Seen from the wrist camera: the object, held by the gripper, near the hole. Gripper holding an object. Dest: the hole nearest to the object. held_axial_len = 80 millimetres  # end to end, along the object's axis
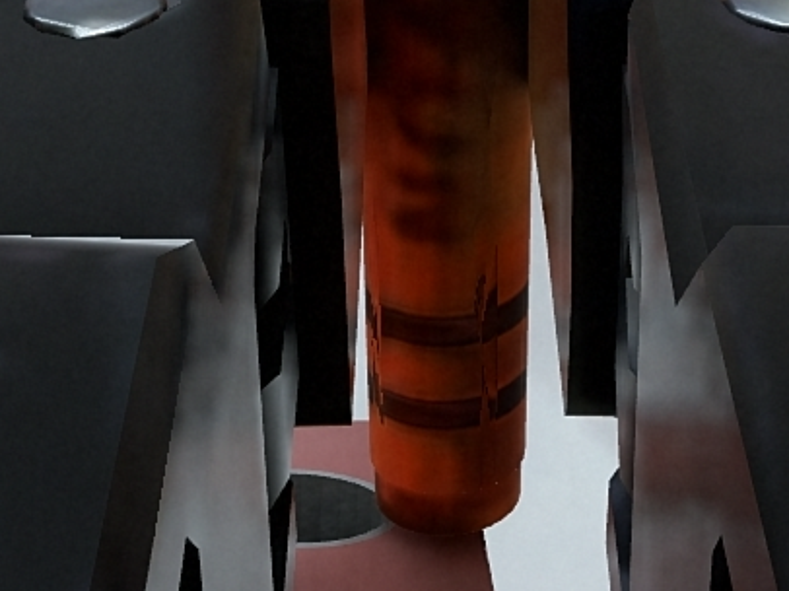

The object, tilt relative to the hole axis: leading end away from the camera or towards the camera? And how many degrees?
Away, 17 degrees

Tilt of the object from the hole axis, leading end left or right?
Right

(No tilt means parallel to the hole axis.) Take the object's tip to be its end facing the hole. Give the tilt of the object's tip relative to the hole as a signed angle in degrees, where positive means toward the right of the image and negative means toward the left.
+4°

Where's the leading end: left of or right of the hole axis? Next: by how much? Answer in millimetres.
Right, 10 mm

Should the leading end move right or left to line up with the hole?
Left

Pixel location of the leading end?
[448, 500]

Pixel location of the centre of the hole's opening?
[294, 506]

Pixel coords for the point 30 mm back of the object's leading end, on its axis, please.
[444, 113]

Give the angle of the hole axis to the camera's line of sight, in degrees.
64 degrees

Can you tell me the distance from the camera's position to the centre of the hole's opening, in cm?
14.8 cm

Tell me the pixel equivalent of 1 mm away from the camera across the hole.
6.7

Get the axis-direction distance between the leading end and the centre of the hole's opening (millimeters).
1 mm

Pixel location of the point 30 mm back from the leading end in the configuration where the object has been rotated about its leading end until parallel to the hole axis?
[475, 55]

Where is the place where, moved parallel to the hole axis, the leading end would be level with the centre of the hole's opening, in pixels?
[447, 514]

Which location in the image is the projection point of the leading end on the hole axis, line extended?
[295, 492]
